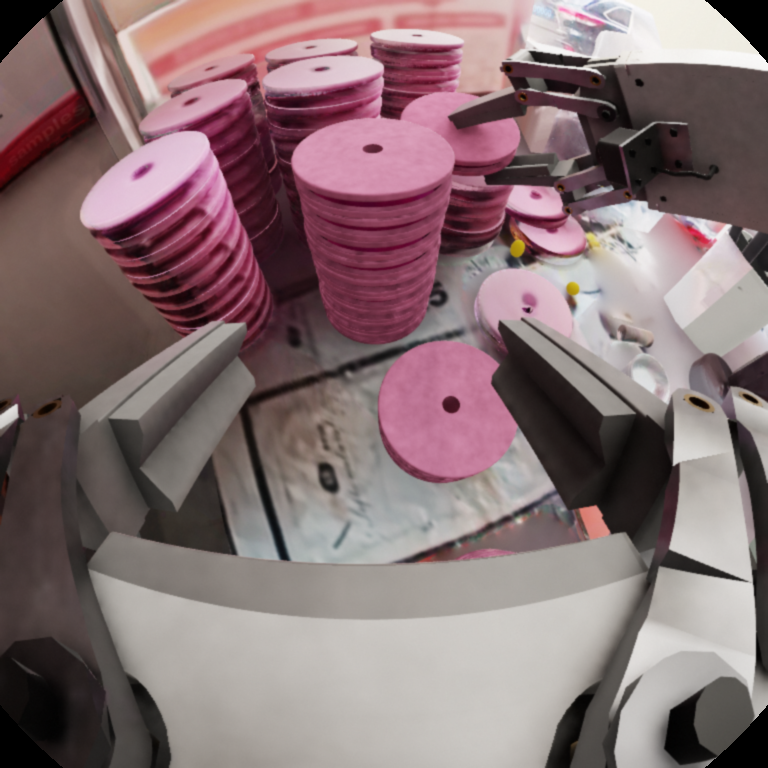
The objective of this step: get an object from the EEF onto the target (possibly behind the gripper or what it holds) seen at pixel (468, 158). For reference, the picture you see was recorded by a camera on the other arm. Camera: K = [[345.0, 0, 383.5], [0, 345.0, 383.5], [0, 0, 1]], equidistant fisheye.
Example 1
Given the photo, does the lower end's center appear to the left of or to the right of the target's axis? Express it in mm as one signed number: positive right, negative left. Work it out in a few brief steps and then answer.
Lower end at (458, 137), target at (468, 158)
Gap along the axis ≈ 30.4 mm
Pushed straight on, it lands at (453, 168)
Its miss has a component of 13.2 px left
Scale that way ≈ 1.2 px/mm
Offset = 13.2 / 1.2 = 11.0 mm
Final answer: -11.0
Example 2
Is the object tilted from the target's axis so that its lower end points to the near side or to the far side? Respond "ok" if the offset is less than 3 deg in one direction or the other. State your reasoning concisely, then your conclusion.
If it were straight, the object would be seen about 64° from end-on
It's seen about 50° from end-on
Its back end leans 64 - 50 = 14° to the near side, so its lower end points to the far side
Final answer: Far side
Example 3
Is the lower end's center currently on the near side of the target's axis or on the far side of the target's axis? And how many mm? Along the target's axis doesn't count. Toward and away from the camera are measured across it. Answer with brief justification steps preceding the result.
Lower end at (458, 137), target at (468, 158)
Gap along the axis ≈ 30.4 mm
Pushed straight on, it lands at (453, 168)
Its miss has a component of 13.0 px to the near side
Scale that way ≈ 0.56 px/mm
Offset = 13.0 / 0.56 = 23.2 mm
Final answer: 23.2 mm to the near side
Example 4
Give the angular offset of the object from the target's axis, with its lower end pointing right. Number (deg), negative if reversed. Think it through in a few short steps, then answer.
Lower end at (458, 137)
10 mm back along its center line: (460, 127)
If it were straight, that would be at (460, 126)
The difference has a component of 0.2 px left
At about 1.37 px/mm, that's 0.2 / 1.37 = 0.1 mm
Its back end leans asin(0.1 / 10) = 1° that way, so its lower end points right
Final answer: 1
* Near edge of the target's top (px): (464, 184)
